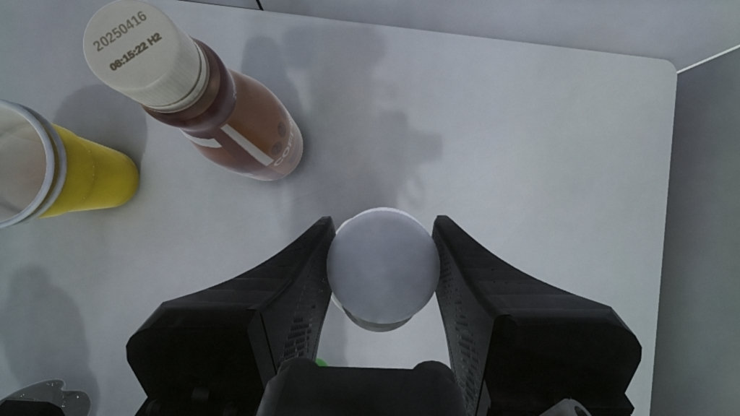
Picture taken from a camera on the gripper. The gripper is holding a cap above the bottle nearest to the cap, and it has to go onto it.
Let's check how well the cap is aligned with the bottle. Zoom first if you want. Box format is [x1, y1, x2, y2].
[210, 150, 470, 410]
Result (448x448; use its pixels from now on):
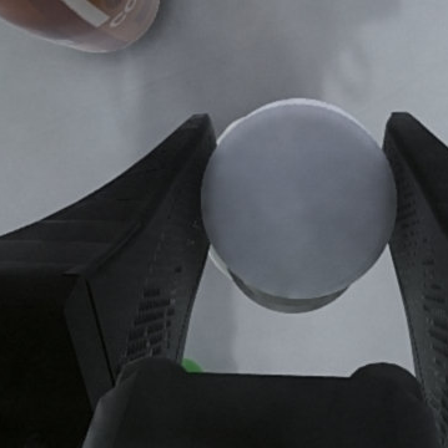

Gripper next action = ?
Swing the cap's tail end 6° to the right and 3° toward the top of the picture, pivoting on its leading end. Move the cap 0.014 m toward the bottom of the picture. Then guide it straight on.

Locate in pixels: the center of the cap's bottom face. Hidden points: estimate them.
(299, 185)

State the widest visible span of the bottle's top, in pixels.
145

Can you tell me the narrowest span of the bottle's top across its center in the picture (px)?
142

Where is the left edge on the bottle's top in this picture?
(221, 242)

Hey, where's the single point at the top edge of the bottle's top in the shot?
(294, 169)

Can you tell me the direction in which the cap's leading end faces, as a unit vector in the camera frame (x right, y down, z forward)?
[0.06, -0.04, 1.00]

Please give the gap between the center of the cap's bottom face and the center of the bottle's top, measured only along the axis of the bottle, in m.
0.004

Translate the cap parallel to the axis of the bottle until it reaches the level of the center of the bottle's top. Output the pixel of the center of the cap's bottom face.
(297, 182)

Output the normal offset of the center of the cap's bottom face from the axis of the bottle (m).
0.014
